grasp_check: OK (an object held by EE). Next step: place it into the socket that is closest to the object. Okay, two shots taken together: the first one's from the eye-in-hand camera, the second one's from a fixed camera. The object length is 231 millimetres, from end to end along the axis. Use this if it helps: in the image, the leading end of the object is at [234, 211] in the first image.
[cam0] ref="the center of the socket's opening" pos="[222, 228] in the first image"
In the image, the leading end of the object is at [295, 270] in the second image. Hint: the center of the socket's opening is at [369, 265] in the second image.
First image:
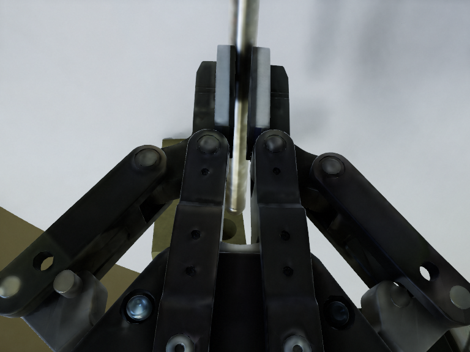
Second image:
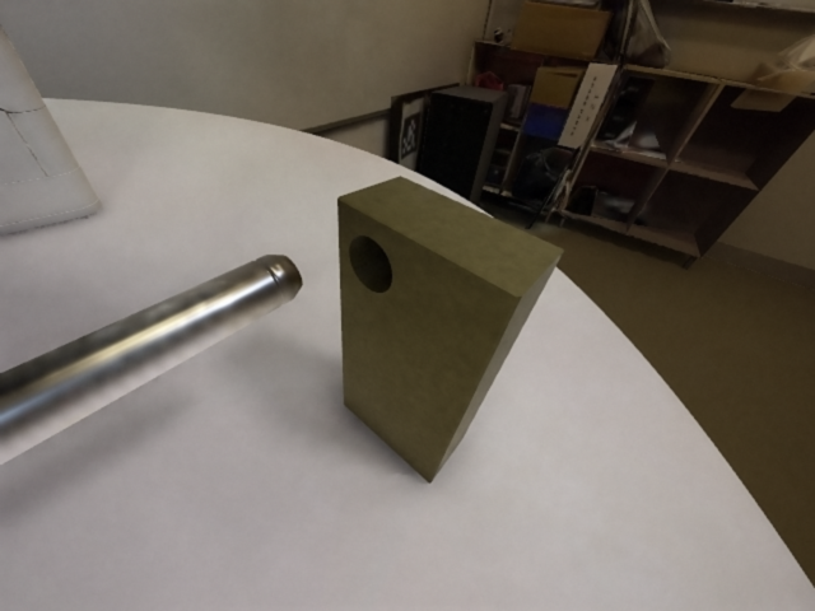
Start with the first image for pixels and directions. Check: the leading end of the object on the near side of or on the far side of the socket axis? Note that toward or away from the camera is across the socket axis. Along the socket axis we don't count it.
near side
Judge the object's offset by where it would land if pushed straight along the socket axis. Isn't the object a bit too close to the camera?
Yes
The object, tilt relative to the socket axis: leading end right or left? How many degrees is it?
1 degree left
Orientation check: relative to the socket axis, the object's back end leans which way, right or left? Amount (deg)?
1 degree right
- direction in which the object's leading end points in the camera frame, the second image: [0.65, -0.45, 0.61]
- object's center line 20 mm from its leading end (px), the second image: [200, 313]
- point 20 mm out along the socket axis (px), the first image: [222, 203]
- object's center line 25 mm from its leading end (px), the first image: [236, 174]
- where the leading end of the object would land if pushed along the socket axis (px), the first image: [233, 234]
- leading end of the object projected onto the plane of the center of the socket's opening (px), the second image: [354, 242]
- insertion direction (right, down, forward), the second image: [0.63, -0.47, 0.61]
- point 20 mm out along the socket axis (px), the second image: [304, 301]
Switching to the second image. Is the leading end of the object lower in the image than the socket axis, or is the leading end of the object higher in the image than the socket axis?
higher
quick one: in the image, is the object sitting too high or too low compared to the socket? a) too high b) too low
a
